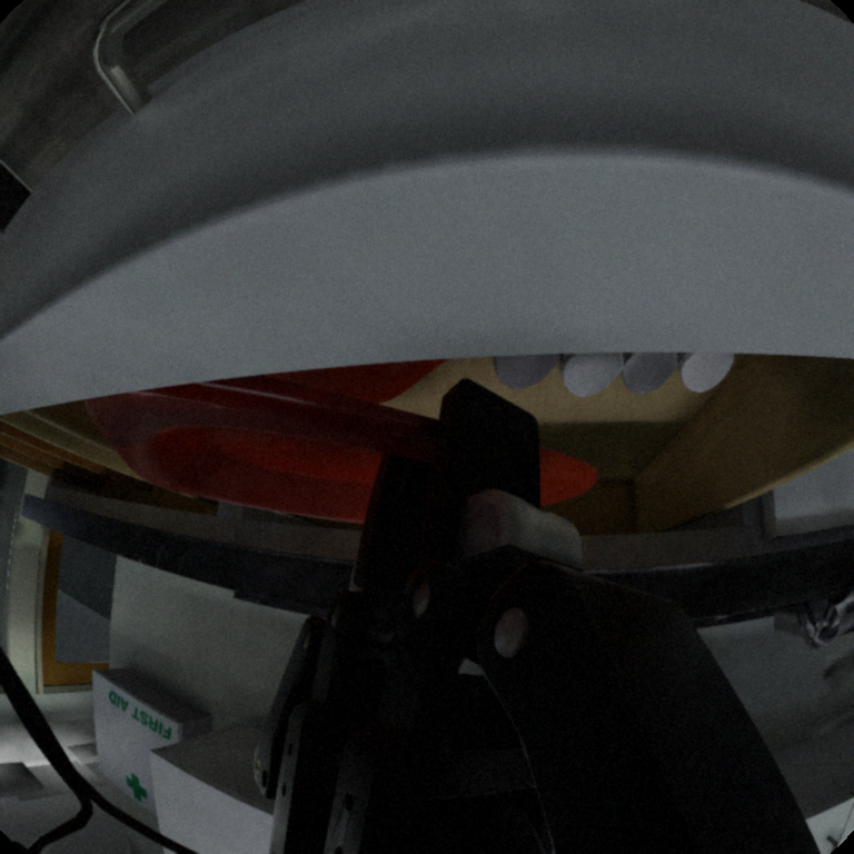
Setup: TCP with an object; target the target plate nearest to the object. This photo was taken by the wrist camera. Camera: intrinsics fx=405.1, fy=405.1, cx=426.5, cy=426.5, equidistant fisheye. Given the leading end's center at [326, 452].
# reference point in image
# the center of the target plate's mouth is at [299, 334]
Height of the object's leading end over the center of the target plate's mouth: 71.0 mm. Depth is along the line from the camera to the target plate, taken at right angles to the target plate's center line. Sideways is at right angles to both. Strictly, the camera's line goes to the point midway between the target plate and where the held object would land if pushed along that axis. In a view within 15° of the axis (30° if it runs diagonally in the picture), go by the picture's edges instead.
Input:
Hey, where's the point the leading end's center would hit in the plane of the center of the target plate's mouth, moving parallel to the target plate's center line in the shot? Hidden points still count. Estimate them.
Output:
[354, 295]

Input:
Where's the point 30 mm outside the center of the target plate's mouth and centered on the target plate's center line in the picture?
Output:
[287, 386]

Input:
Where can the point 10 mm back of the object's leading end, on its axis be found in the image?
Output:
[323, 479]

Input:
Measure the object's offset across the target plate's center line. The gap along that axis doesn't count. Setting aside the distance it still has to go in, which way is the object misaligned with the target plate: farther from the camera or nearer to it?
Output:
Nearer

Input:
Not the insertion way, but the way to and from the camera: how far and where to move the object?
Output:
42.9 mm farther from the camera

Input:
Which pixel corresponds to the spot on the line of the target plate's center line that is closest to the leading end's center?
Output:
[271, 468]

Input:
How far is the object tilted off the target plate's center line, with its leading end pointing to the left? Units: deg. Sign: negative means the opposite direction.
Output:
1
